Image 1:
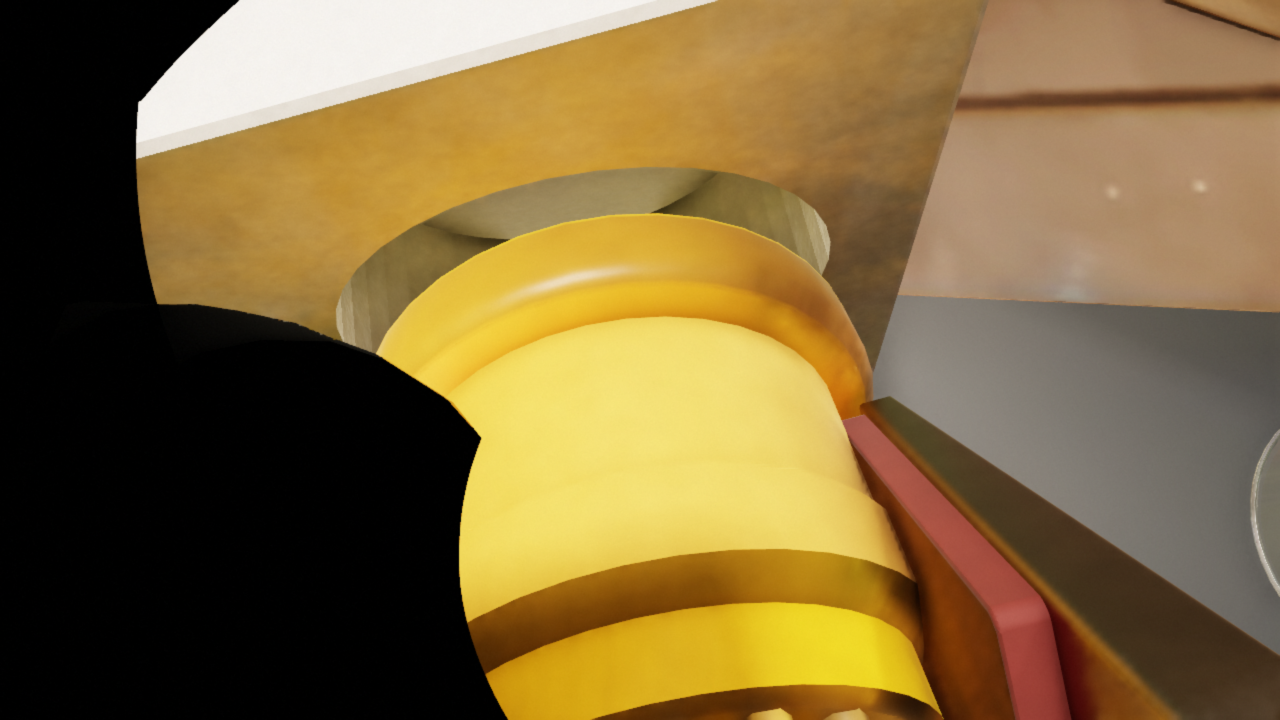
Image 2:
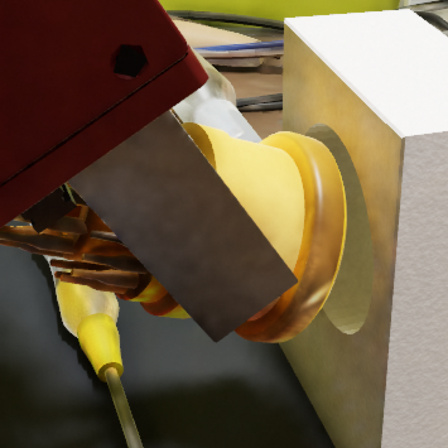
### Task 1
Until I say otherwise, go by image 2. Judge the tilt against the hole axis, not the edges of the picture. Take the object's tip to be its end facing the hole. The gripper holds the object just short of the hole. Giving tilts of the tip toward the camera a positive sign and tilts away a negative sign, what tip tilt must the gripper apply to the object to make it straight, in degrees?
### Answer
+14.6°
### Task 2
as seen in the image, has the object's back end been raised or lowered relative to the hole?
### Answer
it's been raised.
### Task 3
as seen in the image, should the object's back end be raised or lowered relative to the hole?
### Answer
it should be lowered.
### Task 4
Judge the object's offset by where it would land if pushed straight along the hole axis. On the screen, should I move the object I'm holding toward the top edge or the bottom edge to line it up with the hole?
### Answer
top
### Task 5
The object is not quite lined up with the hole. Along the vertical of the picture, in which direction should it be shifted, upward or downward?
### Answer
Upward
